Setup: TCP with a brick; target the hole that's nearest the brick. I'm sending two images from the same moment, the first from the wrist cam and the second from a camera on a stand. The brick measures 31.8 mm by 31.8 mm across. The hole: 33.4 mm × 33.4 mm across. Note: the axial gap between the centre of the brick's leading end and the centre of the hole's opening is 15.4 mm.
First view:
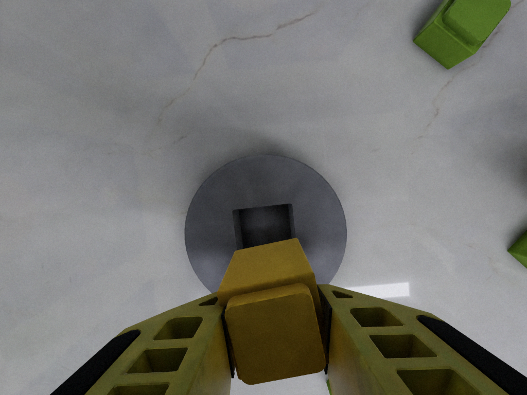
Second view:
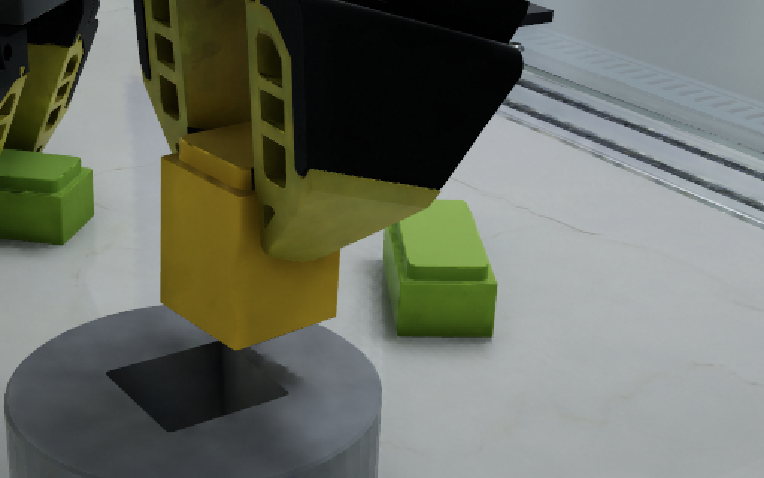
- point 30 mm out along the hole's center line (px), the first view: [265, 254]
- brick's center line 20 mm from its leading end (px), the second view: [250, 234]
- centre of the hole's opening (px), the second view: [196, 383]
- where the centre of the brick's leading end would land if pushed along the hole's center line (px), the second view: [247, 364]
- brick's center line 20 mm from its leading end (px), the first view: [273, 296]
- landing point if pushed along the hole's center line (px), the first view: [271, 262]
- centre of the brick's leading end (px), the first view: [272, 274]

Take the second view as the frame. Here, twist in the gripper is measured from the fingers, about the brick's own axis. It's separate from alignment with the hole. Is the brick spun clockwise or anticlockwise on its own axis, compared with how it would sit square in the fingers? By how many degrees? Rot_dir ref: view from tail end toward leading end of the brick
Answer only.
10° anticlockwise
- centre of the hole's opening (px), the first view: [265, 236]

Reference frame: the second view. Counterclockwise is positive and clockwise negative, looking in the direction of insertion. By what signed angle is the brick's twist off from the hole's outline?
+6°

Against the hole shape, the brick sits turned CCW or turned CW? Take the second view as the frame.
CCW
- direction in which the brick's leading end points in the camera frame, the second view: [-0.07, 0.92, 0.39]
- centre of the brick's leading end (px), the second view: [248, 309]
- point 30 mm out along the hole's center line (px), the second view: [195, 272]
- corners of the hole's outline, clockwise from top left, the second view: [103, 372], [221, 339], [291, 394], [168, 433]
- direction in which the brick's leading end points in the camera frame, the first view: [0.02, -0.10, 0.99]

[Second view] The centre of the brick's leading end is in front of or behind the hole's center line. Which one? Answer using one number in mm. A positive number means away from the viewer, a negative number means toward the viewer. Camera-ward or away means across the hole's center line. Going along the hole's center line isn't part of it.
9.4

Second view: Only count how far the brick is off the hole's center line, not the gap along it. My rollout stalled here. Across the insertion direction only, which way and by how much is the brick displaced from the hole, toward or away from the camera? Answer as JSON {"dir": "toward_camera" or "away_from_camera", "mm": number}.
{"dir": "away_from_camera", "mm": 9.4}
